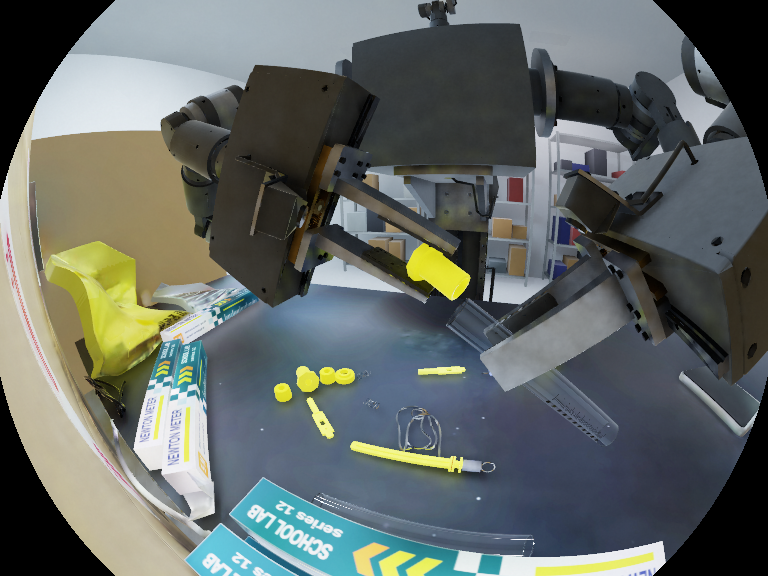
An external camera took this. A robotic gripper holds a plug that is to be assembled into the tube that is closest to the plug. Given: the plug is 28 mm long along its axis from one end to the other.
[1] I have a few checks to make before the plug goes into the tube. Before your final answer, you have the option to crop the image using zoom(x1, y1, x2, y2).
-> zoom(400, 210, 520, 330)
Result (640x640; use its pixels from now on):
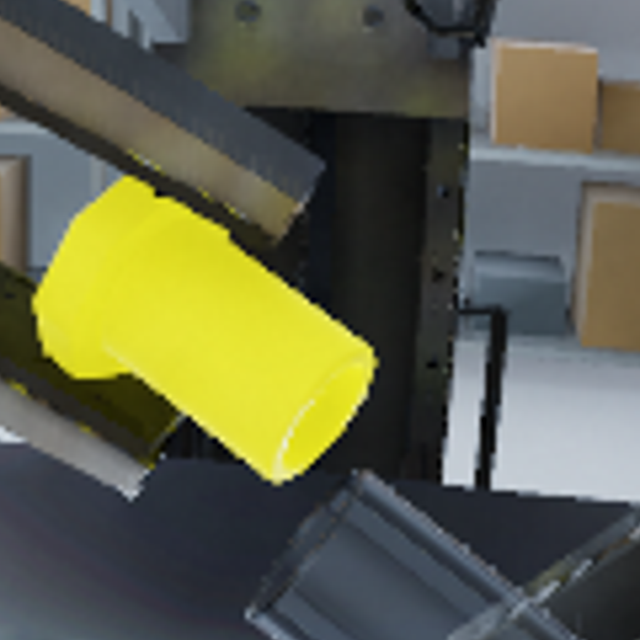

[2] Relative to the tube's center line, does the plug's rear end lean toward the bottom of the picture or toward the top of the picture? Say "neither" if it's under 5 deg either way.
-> neither

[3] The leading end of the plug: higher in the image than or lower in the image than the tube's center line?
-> Higher

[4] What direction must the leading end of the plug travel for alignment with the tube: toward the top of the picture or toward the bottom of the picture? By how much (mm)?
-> Down, 10.9 mm

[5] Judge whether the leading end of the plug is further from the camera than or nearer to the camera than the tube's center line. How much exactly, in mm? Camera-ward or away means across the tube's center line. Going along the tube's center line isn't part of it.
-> Unclear from this view: probably between 11.0 mm nearer and 5.0 mm further. A closer look or another angle would help.

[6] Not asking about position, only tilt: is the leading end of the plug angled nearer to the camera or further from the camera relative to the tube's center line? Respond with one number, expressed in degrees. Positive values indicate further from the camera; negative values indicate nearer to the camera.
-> -22

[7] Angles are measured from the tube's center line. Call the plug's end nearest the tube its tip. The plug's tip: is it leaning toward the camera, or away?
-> toward
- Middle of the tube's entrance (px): (303, 541)
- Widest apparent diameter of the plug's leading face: 166 px
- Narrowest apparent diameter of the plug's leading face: 47 px
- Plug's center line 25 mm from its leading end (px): (140, 276)
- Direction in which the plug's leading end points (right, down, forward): [0.65, 0.58, -0.49]
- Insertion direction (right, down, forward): [0.79, 0.60, -0.14]
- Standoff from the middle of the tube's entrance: 6.0 mm
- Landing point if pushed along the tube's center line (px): (373, 455)
